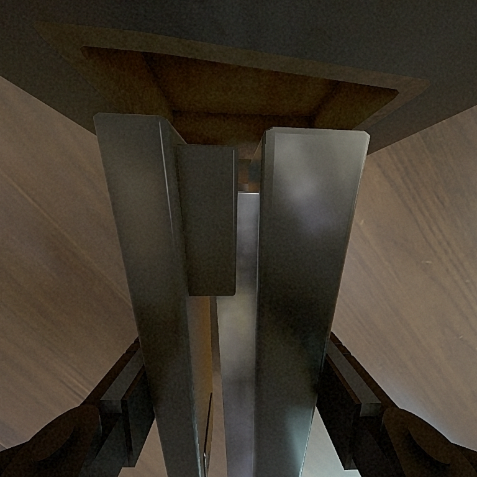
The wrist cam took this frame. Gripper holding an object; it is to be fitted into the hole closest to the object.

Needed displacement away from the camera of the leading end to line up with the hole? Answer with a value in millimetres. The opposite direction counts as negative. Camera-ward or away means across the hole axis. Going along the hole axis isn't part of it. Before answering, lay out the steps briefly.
Leading end at (239, 150), hole at (247, 133)
Gap along the axis ≈ 4.5 mm
Pushed straight in, it lands at (240, 133)
Its miss has a component of 0.5 px further from the camera
Scale that way ≈ 2.1 px/mm
Offset = 0.5 / 2.1 = 0.2 mm
So: -0.2
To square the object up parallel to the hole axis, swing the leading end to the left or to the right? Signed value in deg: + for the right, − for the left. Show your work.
Leading end at (239, 150)
50 mm back along its center line: (236, 296)
If it were straight, that would be at (236, 307)
The difference has a component of 0.3 px to the left
At about 2.75 px/mm, that's 0.3 / 2.75 = 0.1 mm
Its back end leans asin(0.1 / 50) = 0° that way
So: 0
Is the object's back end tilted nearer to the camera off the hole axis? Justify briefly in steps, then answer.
Leading end at (239, 150)
50 mm back along its center line: (236, 296)
If it were straight, that would be at (236, 307)
The difference has a component of 10.1 px further from the camera
At about 1.61 px/mm, that's 10.1 / 1.61 = 6.3 mm
Its back end leans asin(6.3 / 50) = 7° that way, so its leading end points nearer to the camera
So: No
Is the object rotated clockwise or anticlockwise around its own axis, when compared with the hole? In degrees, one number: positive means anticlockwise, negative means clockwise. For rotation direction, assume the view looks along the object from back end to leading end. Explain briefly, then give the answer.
Across its leading end, its midline runs from (147, 147) to (327, 153)
Matched to the hole, that would run from (146, 146) to (325, 154)
So it's rolled about 1° anticlockwise
So: 1
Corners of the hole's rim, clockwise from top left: (73, 44), (422, 78), (306, 163), (173, 156)
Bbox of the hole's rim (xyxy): [73, 44, 422, 163]
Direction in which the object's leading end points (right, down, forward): [0.02, -0.97, -0.26]
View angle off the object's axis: 73 deg
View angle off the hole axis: 61 deg
